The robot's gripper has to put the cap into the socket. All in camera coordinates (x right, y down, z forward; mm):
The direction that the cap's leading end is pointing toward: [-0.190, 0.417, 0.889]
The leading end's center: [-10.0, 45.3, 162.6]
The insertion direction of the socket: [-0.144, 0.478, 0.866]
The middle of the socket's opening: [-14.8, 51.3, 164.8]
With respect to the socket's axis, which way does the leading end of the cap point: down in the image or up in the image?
Up
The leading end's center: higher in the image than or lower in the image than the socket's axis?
Higher
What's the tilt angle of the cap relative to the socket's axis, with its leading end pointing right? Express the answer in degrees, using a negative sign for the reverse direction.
-3
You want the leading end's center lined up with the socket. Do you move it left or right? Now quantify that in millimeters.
Left, 4.1 mm
